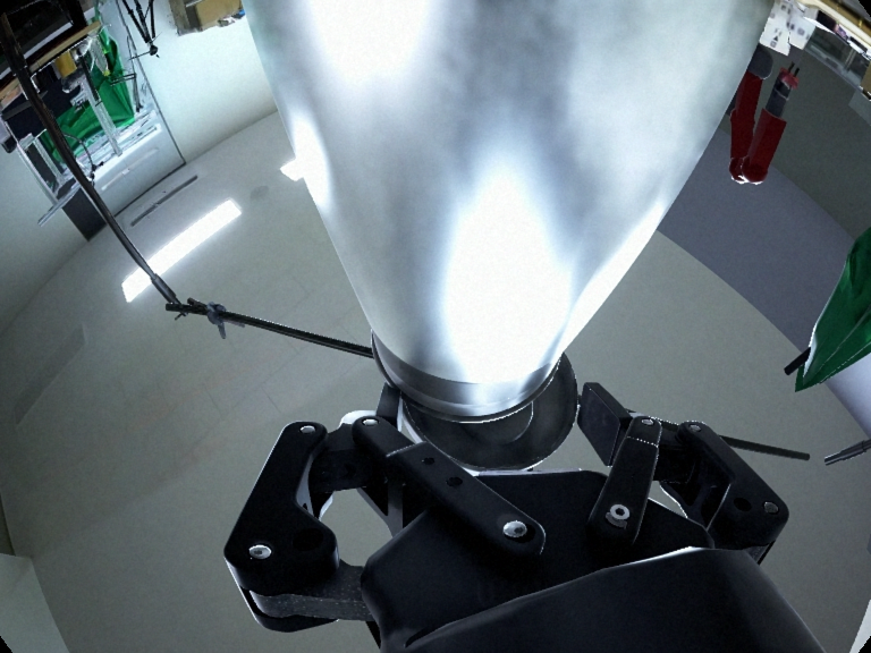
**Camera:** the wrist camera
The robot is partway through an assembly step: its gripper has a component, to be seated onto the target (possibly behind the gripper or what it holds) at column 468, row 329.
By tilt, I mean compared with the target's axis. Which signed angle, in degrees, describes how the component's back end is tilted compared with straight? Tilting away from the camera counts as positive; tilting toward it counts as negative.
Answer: -5.7°

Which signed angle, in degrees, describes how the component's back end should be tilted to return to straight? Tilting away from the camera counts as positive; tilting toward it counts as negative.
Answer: +5.7°

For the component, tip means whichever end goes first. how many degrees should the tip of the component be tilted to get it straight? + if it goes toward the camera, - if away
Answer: +5.7°

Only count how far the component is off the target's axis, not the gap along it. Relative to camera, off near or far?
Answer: Near

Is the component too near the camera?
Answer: Yes

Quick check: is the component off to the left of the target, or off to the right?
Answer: It's off to the right.

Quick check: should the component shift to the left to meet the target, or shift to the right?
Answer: It should shift to the left.

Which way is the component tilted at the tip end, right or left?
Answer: Right

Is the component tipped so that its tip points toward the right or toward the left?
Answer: Its tip points toward the right.
